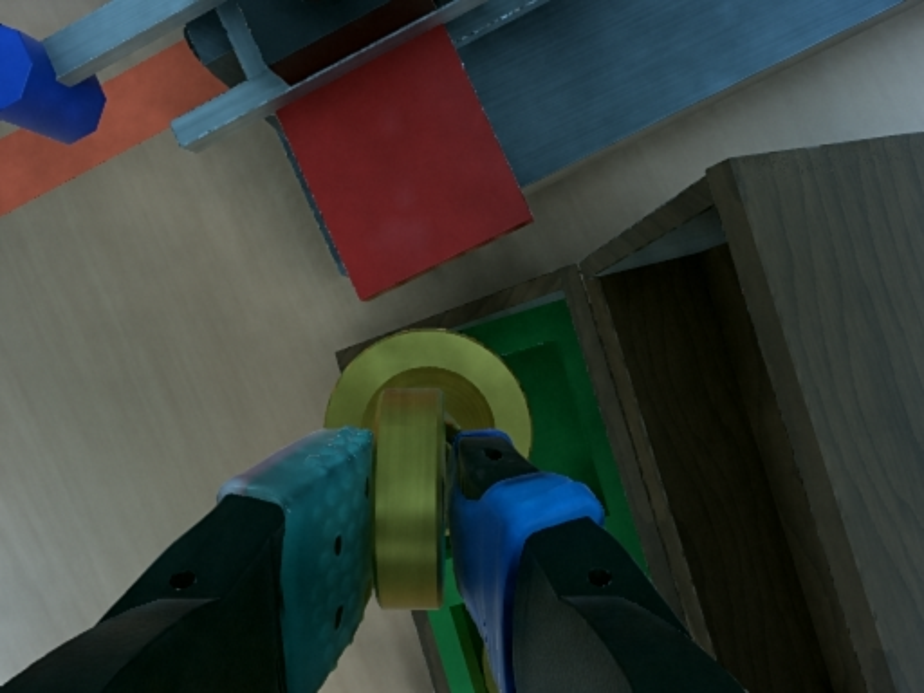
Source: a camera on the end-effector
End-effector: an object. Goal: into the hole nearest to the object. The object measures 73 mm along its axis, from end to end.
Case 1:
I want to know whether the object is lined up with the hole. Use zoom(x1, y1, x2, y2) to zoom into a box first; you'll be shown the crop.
zoom(180, 143, 730, 693)
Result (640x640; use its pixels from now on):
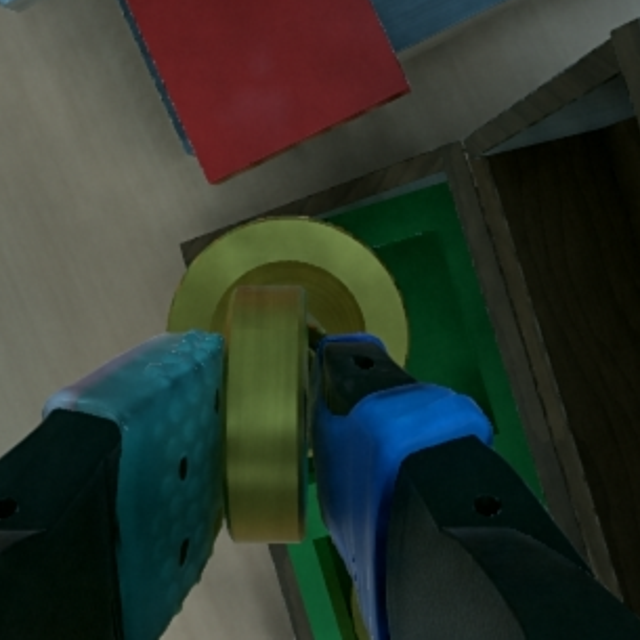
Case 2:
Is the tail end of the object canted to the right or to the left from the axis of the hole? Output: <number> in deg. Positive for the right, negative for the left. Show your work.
Leading end at (289, 333)
50 mm back along its center line: (274, 394)
If it were straight, that would be at (211, 376)
The difference has a component of 61.8 px to the right
At about 8.12 px/mm, that's 61.8 / 8.12 = 7.6 mm
Its tail end leans asin(7.6 / 50) = 9° that way, so its leading end points to the left
Answer: 9
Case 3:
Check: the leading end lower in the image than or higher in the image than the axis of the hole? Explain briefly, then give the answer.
Leading end at (289, 333), hole at (365, 359)
Gap along the axis ≈ 36.2 mm
Pushed straight in, it lands at (322, 314)
Its miss has a component of 43.9 px toward the top of the picture
Scale that way ≈ 4.88 px/mm
Offset = 43.9 / 4.88 = 9.0 mm
Answer: higher
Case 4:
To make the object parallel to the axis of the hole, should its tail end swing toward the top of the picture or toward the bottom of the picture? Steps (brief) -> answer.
Leading end at (289, 333)
50 mm back along its center line: (274, 394)
If it were straight, that would be at (211, 376)
The difference has a component of 18.2 px toward the bottom of the picture
At about 8.31 px/mm, that's 18.2 / 8.31 = 2.2 mm
Its tail end leans asin(2.2 / 50) = 3° that way, so its leading end points toward the top of the picture
Answer: up
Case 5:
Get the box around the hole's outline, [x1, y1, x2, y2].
[236, 226, 500, 489]
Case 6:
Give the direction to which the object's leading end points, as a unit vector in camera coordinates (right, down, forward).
[0.00, -0.05, 1.00]
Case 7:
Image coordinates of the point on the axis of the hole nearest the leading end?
(341, 387)
